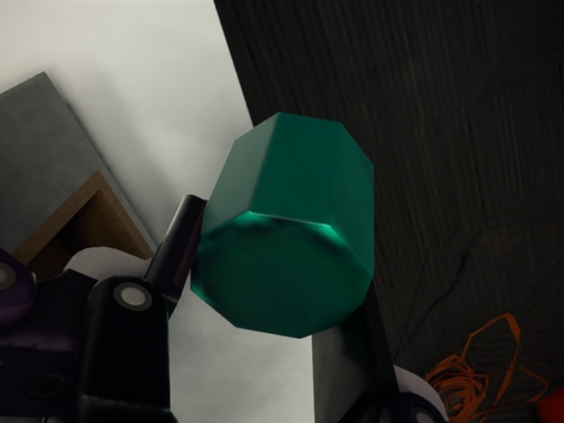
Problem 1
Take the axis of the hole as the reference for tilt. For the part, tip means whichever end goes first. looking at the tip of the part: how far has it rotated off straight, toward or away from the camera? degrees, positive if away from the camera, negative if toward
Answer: +12.0°
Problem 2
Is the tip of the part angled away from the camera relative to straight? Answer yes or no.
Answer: yes
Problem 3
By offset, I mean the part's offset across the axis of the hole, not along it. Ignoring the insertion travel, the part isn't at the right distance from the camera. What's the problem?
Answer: It's too far from the camera.
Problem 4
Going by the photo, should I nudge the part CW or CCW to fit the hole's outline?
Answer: Nudge it 7.1° CW.
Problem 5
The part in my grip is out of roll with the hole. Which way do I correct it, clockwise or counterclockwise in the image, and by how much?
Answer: Clockwise, by 7.1°.
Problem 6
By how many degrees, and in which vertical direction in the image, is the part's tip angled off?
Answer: 8.6° down
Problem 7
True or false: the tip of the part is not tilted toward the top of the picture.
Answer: True
